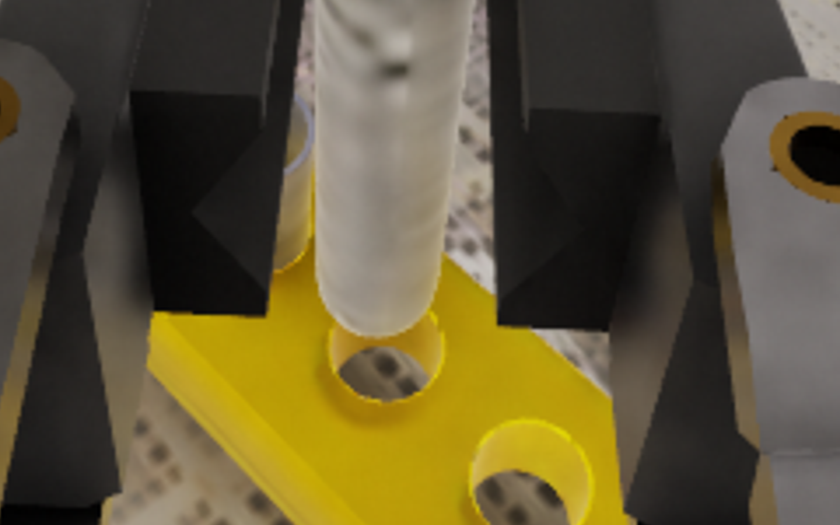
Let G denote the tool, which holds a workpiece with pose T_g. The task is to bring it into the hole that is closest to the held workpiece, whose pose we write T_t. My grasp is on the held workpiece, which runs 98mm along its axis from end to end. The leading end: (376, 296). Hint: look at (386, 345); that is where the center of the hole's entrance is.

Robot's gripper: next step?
Swing the workpiece's top 4° toward the camera, pivoting on its leading end. Move the workpiece 2.0 mm right and 2.6 mm away from the camera. Then guide it straight in.
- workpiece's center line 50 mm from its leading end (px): (391, 49)
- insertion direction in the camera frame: [-0.06, 0.68, 0.73]
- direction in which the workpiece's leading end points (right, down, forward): [-0.05, 0.72, 0.69]
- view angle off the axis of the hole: 25°
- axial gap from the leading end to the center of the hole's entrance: 19.7 mm
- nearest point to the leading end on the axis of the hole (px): (393, 280)
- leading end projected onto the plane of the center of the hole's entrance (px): (370, 361)
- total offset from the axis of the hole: 3.3 mm
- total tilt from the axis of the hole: 4°
